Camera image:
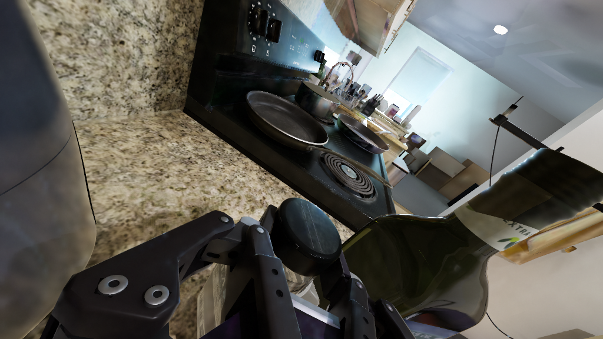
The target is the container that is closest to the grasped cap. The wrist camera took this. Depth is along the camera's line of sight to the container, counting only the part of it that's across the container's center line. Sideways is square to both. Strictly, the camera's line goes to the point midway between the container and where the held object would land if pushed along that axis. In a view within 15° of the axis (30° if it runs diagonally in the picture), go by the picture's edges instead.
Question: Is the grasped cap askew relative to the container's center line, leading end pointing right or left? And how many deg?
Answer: Left, 1°
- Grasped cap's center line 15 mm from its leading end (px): (309, 228)
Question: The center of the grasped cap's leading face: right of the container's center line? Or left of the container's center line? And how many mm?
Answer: Left, 3.4 mm
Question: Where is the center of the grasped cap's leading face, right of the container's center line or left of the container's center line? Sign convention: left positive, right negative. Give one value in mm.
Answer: 3.4
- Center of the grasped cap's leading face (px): (297, 240)
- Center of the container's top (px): (294, 251)
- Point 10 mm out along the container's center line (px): (300, 244)
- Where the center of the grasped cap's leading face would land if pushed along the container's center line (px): (291, 248)
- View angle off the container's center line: 41°
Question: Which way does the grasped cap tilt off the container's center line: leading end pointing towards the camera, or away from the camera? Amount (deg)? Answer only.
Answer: Towards, 9°
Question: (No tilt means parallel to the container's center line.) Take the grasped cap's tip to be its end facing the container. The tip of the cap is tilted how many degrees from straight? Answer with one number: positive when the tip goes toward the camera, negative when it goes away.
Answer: +9°
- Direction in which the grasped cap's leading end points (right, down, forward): [-0.56, 0.74, 0.36]
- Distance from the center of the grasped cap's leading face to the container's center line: 3.5 mm
